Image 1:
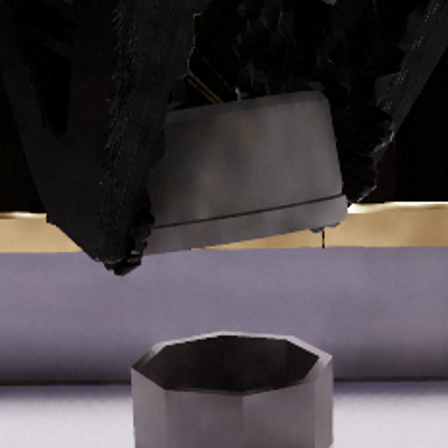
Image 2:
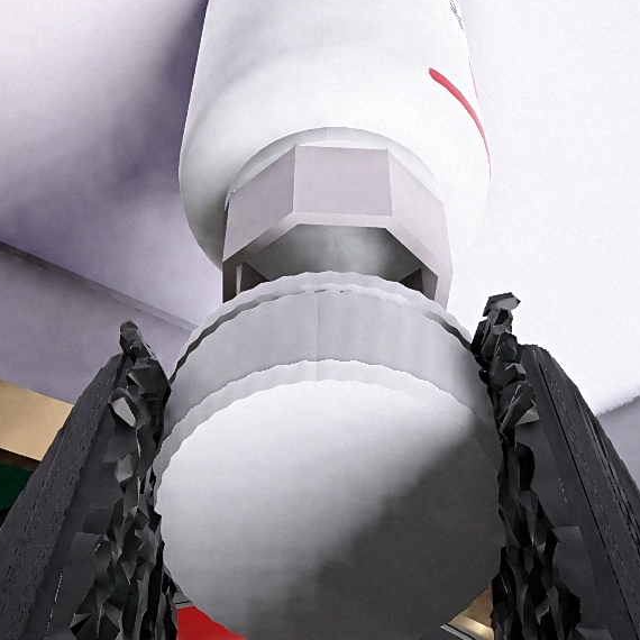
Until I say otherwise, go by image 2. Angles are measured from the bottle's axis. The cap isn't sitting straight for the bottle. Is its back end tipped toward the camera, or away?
Toward
